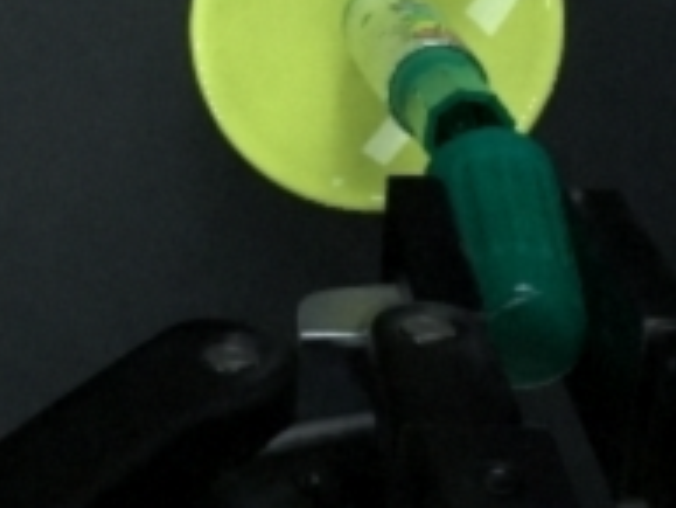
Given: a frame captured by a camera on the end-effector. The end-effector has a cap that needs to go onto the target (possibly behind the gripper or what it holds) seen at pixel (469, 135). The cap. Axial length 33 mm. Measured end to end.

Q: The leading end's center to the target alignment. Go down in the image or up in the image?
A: up

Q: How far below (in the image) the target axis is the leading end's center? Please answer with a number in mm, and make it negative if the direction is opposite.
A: 5.0

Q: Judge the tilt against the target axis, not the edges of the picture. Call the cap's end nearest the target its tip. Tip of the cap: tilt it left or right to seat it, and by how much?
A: Left by 1.7°

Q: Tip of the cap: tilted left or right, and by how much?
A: Right by 1.7°

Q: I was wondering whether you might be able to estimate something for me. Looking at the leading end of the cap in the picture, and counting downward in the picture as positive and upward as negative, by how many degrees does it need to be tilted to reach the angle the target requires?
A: +19.2°

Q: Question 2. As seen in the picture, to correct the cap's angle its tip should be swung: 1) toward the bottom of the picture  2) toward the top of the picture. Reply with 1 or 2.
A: 1

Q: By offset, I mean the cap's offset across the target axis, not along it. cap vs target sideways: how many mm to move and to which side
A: 1.4 mm, left

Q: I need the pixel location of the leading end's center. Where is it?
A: (486, 182)

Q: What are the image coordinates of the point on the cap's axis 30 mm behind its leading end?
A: (519, 331)

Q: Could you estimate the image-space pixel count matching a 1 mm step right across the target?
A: 7.4

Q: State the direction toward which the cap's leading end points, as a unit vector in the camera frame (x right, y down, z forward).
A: [0.04, -0.49, 0.87]

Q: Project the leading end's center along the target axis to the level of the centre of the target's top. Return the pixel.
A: (478, 171)

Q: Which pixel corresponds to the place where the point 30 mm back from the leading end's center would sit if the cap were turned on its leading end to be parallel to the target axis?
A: (534, 250)
